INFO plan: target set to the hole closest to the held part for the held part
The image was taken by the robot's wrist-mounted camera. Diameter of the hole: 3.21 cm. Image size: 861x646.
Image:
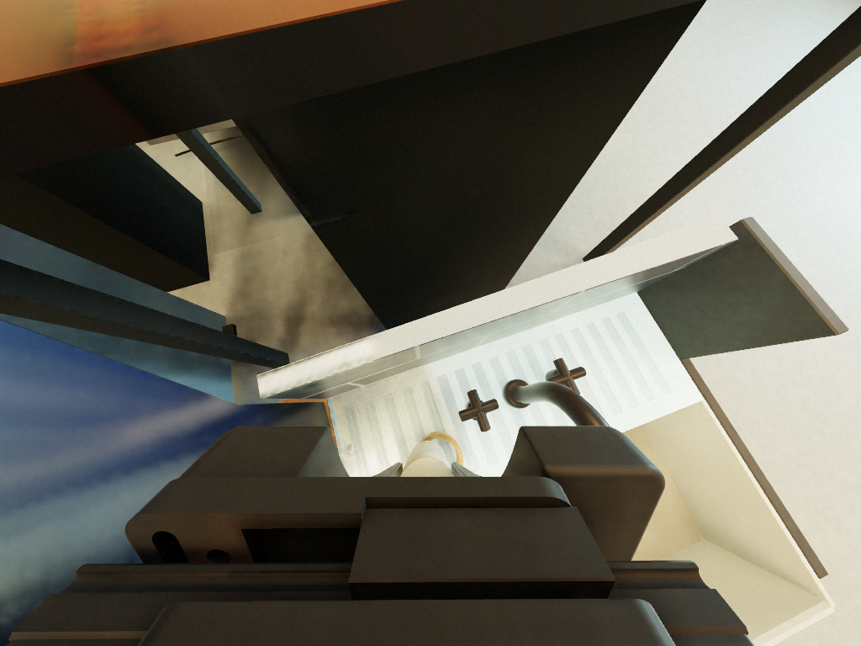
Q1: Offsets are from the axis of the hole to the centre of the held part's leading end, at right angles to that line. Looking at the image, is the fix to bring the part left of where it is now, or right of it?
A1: The fix is to bring it right.
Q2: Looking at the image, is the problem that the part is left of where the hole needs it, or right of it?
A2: It's left of it.
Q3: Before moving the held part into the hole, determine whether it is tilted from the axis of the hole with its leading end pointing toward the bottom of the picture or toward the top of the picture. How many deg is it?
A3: 3.4 degrees down
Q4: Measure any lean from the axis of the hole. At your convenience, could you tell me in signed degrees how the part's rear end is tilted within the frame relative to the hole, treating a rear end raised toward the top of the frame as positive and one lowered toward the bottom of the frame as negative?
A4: +3.4°
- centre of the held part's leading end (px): [427, 460]
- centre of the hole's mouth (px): [439, 460]
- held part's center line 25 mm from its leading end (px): [427, 466]
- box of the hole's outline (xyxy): [419, 438, 458, 482]
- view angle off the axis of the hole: 12.1 degrees
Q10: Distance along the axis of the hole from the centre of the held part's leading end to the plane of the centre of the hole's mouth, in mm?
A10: Unclear from nearly end-on: about 0 to 9 mm. A side view would help.
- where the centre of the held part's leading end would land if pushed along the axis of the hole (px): [427, 459]
